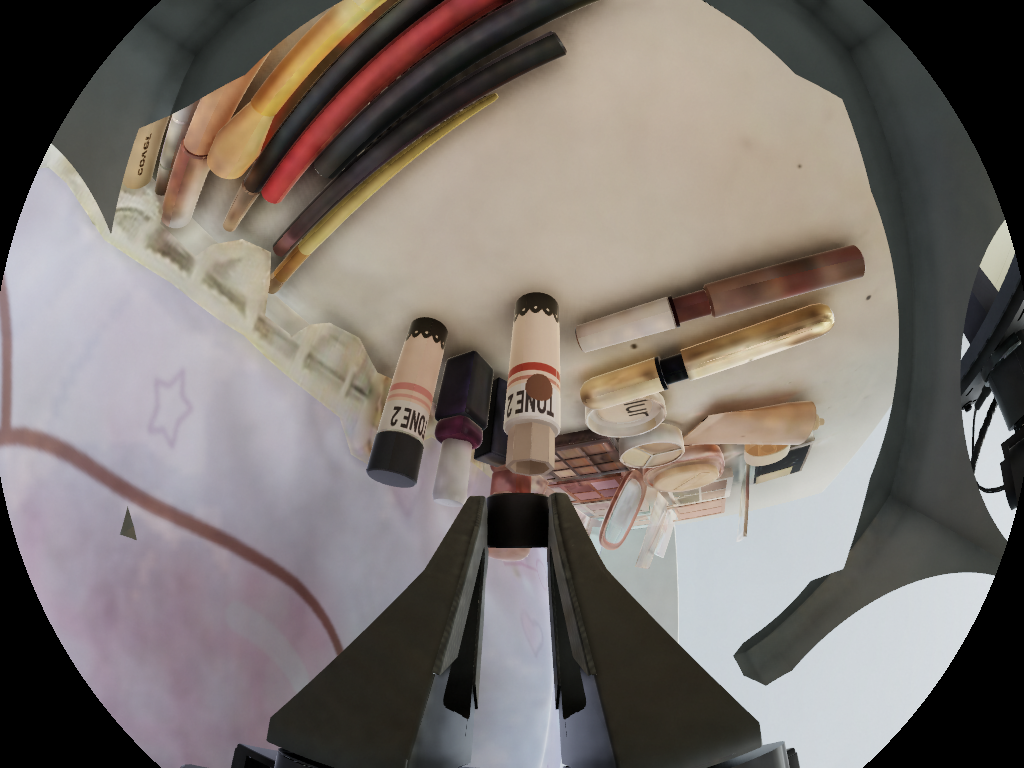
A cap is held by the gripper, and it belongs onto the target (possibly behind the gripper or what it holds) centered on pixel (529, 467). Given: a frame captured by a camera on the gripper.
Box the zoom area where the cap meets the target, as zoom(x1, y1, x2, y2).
zoom(460, 440, 580, 560)
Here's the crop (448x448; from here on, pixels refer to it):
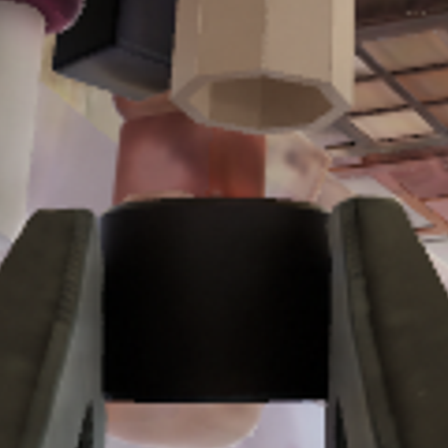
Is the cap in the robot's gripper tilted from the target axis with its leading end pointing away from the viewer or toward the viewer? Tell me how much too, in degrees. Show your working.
If it were straight, the cap would be seen about 73° from end-on
It's seen about 82° from end-on
Its back end leans 82 - 73 = 9° away from the viewer, so its leading end points toward the viewer
=> toward, 9 deg
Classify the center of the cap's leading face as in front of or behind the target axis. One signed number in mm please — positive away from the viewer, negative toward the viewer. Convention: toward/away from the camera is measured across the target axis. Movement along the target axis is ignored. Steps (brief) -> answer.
Leading end at (216, 212), target at (261, 104)
Gap along the axis ≈ 9.0 mm
Pushed straight on, it lands at (223, 113)
Its miss has a component of 11.2 px away from the viewer
Scale that way ≈ 4.21 px/mm
Offset = 11.2 / 4.21 = 2.7 mm
=> 2.7
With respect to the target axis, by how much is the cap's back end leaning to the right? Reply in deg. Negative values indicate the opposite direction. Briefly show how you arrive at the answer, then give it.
Leading end at (216, 212)
10 mm back along its center line: (216, 330)
If it were straight, that would be at (208, 328)
The difference has a component of 8.4 px to the right
At about 12.35 px/mm, that's 8.4 / 12.35 = 0.7 mm
Its back end leans asin(0.7 / 10) = 4° that way, so its leading end points to the left
=> 4
